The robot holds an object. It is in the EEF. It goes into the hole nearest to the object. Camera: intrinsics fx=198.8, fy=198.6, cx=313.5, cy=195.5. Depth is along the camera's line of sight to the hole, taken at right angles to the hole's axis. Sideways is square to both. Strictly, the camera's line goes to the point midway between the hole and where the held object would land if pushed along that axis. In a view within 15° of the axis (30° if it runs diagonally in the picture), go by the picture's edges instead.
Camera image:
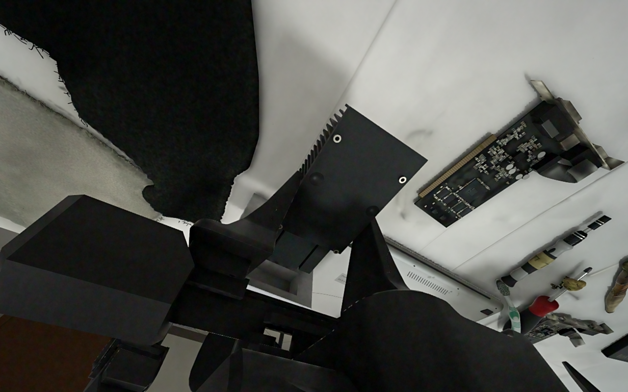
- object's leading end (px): (283, 255)
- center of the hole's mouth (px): (270, 272)
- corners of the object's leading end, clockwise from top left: (258, 236), (309, 257), (309, 273), (253, 252)
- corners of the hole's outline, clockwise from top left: (243, 250), (299, 273), (296, 295), (234, 271)
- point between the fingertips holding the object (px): (330, 193)
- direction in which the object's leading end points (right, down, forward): [-0.51, 0.74, 0.44]
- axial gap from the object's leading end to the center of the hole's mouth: 10.9 mm
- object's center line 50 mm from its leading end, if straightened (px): (312, 222)
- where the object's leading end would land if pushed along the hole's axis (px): (278, 261)
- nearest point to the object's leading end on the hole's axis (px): (275, 266)
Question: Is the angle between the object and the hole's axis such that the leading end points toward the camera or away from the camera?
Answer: toward
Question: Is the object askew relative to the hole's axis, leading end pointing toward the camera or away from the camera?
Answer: toward
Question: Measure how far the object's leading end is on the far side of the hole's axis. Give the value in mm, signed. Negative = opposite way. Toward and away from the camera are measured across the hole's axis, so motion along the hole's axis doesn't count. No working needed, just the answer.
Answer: 15.9
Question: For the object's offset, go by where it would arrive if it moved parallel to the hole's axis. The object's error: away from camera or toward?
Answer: Away from the camera.
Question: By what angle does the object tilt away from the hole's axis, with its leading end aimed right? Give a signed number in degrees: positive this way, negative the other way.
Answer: 3
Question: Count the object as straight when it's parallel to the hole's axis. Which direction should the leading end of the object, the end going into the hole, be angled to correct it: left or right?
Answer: left
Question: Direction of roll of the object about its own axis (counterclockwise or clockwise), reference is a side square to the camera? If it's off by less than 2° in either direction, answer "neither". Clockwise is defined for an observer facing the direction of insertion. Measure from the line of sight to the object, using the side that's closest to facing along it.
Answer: counterclockwise
